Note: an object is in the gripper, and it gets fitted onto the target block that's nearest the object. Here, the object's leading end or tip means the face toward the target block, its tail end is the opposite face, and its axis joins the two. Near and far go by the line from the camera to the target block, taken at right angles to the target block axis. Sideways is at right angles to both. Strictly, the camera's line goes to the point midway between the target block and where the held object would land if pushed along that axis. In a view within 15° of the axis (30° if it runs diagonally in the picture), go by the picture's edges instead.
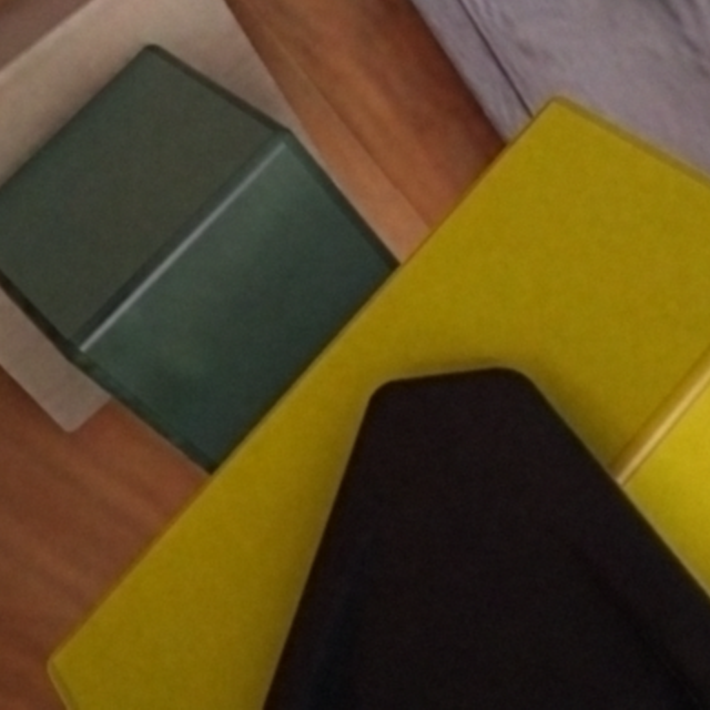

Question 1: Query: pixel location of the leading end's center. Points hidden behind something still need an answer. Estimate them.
[400, 442]
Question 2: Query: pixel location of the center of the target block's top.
[266, 326]
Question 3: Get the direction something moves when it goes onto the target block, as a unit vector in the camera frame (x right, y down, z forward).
[-0.62, -0.36, 0.70]
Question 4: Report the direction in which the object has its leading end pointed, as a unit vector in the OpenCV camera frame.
[-0.58, -0.38, 0.72]
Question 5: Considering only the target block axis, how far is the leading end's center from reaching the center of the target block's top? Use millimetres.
22.9 mm
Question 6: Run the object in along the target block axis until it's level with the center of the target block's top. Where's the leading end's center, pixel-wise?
[265, 327]
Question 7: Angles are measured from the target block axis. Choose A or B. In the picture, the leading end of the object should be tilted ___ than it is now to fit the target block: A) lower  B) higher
A
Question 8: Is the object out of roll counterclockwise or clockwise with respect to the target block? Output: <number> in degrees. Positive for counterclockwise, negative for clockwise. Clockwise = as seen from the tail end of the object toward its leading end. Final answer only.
4.3
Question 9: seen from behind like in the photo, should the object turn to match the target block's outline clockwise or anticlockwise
clockwise
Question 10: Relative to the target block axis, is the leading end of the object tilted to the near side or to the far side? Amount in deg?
1.0 deg to the far side
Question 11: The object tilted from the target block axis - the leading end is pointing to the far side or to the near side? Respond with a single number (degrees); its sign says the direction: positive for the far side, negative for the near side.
1.0
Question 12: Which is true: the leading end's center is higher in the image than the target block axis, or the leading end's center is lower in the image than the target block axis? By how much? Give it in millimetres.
0.2 mm lower
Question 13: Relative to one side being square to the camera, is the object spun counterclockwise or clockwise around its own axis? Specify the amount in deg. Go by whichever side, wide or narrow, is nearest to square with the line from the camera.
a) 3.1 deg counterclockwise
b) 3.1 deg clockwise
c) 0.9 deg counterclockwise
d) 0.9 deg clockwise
a
